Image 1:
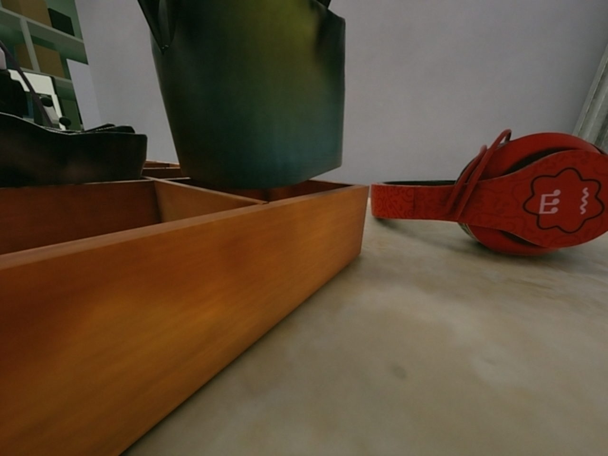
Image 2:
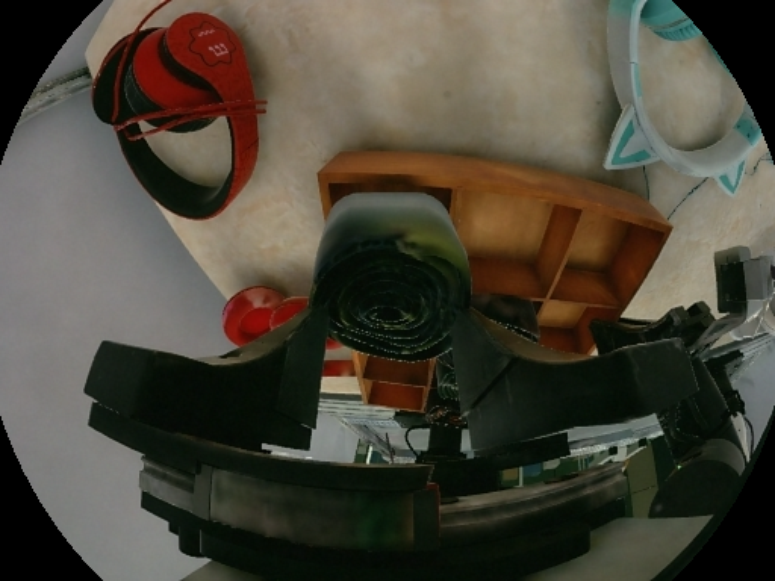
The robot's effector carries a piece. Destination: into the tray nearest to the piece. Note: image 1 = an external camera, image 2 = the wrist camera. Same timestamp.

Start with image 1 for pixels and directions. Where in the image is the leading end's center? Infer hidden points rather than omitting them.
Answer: (265, 167)

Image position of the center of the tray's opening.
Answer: (265, 182)

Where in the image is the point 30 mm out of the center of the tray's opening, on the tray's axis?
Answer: (264, 128)

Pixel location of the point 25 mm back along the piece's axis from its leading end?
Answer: (260, 120)

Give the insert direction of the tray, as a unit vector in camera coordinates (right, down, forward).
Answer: [-0.05, 0.95, 0.31]

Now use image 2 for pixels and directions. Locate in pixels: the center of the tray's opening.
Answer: (391, 239)

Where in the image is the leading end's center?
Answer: (388, 246)

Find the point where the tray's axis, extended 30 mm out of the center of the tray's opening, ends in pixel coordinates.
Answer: (384, 266)

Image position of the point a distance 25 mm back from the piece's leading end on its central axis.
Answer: (388, 270)

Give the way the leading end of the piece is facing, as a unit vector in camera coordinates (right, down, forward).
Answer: [0.01, -0.68, 0.74]

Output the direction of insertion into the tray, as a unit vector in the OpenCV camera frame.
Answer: [0.17, -0.69, 0.70]

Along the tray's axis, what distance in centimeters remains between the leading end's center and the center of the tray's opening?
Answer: 0.90 cm

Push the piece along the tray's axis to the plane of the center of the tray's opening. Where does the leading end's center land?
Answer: (390, 239)

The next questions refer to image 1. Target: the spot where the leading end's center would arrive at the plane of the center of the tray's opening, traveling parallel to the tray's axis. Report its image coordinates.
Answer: (265, 182)

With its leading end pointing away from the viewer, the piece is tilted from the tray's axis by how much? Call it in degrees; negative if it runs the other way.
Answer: 8

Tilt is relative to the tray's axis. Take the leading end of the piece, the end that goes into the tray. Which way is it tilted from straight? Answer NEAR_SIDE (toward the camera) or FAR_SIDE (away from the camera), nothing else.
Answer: FAR_SIDE

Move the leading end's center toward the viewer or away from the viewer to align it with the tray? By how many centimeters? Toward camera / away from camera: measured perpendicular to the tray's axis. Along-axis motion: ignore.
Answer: 0.08 cm toward

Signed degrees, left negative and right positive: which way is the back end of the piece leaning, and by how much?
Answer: -5°

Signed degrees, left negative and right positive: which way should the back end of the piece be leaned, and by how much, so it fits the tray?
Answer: +5°
